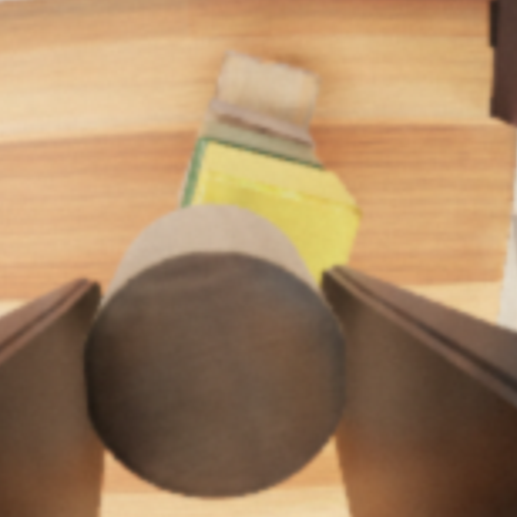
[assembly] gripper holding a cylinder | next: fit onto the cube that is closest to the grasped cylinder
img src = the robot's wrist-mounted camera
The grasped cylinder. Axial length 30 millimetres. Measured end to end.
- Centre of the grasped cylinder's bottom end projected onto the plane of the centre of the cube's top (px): (213, 248)
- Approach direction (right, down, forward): [-0.02, -0.36, 0.93]
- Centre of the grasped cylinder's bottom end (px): (212, 300)
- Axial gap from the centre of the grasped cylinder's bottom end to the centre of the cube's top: 2.36 cm
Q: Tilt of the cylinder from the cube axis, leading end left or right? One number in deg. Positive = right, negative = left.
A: -2
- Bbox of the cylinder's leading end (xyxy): [113, 202, 309, 390]
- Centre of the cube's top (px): (264, 267)
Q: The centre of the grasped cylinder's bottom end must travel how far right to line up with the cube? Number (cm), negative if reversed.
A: 0.86
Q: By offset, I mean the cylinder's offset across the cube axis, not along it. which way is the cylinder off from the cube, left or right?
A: left
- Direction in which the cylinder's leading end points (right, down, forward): [-0.04, -0.26, 0.96]
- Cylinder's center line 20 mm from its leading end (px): (214, 350)
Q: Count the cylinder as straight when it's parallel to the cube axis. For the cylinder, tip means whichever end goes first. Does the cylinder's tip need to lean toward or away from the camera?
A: It needs to lean toward the camera.
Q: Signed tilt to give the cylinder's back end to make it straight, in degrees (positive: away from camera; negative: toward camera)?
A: +6°
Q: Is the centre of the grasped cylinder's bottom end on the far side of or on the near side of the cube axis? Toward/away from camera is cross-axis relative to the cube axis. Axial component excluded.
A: Near side
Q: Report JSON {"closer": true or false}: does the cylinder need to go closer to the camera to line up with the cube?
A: {"closer": false}
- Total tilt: 6 degrees
